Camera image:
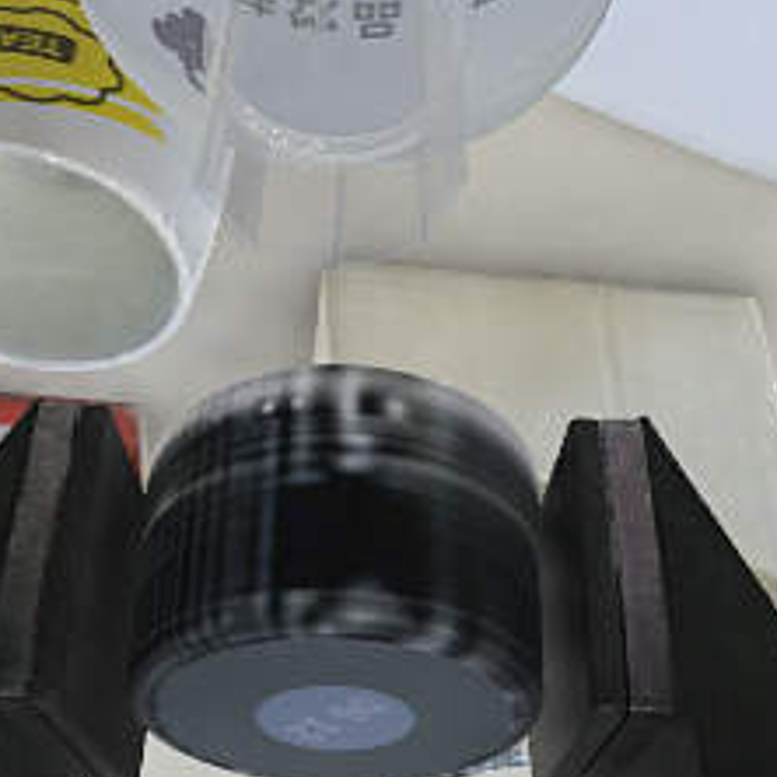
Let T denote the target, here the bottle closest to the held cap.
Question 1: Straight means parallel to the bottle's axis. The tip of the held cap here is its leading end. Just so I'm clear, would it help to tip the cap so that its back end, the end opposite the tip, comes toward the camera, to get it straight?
No
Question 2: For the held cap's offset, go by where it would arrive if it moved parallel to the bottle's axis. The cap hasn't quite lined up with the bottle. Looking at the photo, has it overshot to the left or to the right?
It has overshot to the right.
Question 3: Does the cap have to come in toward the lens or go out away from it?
in
